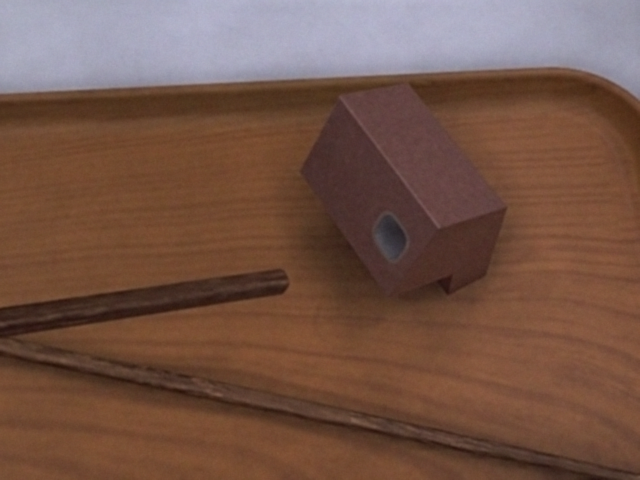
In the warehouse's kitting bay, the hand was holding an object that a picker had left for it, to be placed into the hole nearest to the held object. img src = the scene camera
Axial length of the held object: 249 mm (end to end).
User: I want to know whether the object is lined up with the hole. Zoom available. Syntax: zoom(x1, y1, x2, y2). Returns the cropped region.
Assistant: zoom(160, 150, 450, 440)
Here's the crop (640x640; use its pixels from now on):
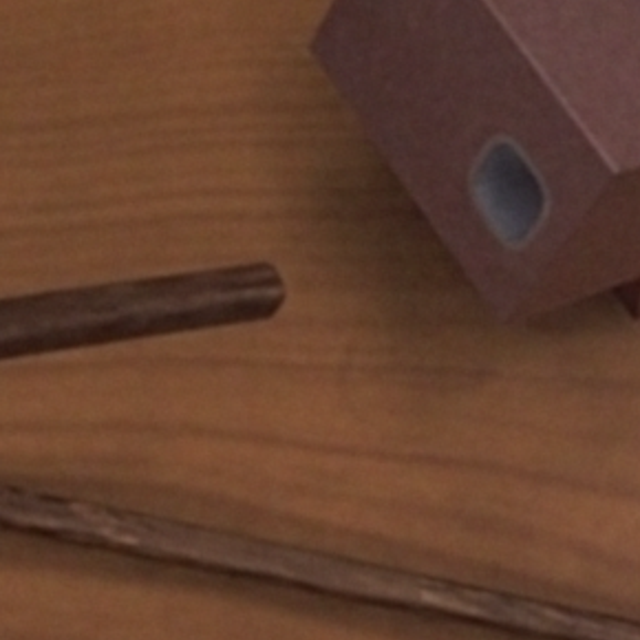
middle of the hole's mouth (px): (508, 192)
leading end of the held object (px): (272, 289)
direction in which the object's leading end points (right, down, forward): [0.82, -0.10, 0.57]
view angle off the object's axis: 58 degrees

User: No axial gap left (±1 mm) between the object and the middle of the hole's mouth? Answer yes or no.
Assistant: no
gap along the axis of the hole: 35.1 mm
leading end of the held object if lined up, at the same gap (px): (289, 260)
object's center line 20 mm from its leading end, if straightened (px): (131, 334)

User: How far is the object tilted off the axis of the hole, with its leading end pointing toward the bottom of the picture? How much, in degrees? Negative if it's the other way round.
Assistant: +8

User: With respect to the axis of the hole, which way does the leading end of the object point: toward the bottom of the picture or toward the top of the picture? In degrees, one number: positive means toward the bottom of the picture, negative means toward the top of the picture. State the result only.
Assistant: +8

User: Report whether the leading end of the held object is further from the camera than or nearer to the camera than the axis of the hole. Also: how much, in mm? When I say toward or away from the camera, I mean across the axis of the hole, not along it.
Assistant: 5.4 mm further

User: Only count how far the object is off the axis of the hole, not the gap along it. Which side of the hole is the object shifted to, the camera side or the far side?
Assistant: The far side, 5.4 mm.

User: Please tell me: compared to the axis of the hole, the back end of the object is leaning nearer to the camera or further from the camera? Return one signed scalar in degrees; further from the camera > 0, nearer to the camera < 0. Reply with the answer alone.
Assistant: +1
